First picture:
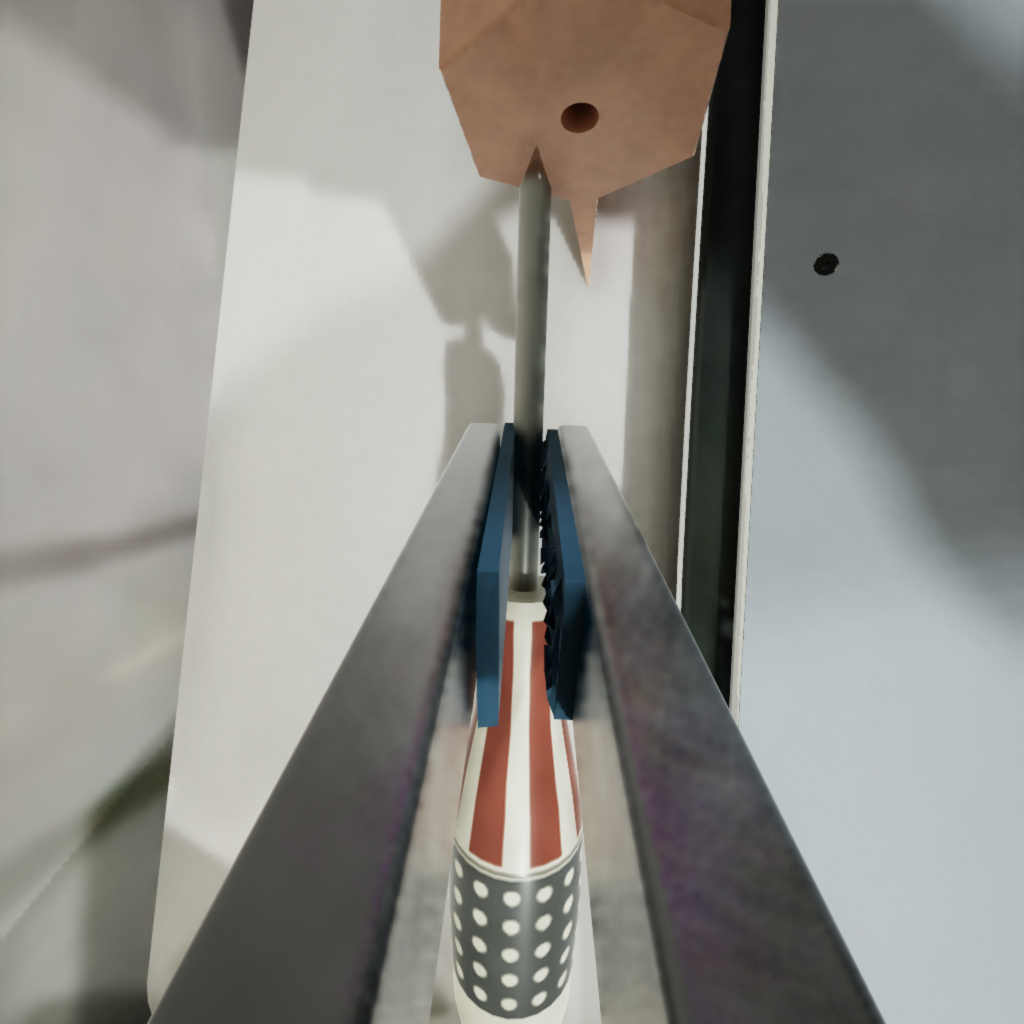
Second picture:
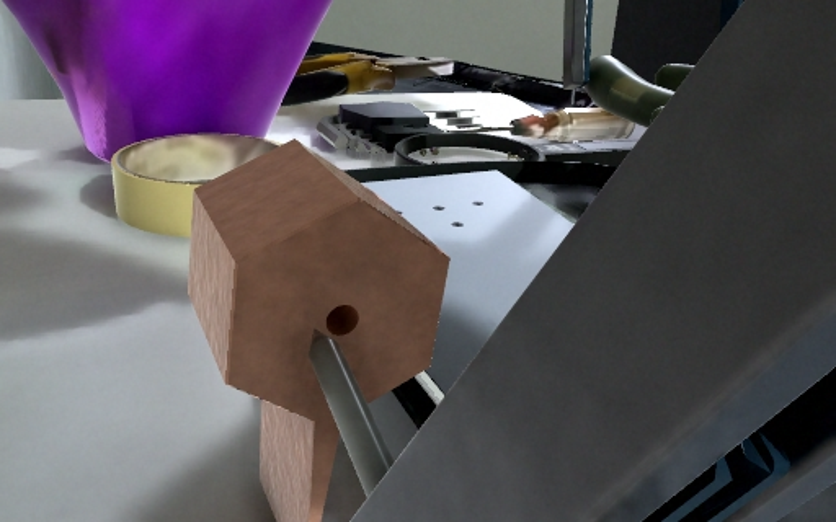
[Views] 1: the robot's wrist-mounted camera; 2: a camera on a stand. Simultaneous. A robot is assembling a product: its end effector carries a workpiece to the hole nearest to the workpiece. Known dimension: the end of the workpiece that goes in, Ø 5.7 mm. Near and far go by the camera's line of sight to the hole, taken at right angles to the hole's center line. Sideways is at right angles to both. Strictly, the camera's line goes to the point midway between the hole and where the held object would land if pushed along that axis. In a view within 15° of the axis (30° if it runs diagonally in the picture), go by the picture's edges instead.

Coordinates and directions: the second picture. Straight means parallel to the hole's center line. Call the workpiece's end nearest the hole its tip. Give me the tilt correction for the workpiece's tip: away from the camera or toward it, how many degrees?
Away from the camera, 6°
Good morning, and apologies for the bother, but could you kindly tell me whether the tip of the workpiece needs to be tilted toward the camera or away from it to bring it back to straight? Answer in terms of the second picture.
Away
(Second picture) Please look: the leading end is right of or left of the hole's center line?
left
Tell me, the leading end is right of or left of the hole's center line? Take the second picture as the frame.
left
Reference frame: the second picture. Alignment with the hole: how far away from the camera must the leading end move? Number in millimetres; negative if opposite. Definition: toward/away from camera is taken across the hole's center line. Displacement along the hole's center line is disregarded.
+5.1
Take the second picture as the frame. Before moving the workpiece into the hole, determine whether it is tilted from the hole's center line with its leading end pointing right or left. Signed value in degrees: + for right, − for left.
+7
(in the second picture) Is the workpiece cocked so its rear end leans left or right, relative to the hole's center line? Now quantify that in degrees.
7 degrees left
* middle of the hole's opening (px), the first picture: (579, 118)
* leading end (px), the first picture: (536, 144)
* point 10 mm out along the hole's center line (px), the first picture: (577, 178)
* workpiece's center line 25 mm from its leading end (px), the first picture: (531, 300)
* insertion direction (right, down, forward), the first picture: [0.03, -1.00, -0.03]
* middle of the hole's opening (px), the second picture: (342, 320)
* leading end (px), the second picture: (313, 328)
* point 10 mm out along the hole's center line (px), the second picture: (361, 345)
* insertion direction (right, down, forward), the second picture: [-0.41, -0.39, 0.83]
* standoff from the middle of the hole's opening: 4.3 mm
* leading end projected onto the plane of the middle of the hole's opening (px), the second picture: (306, 317)
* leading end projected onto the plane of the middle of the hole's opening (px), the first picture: (537, 118)
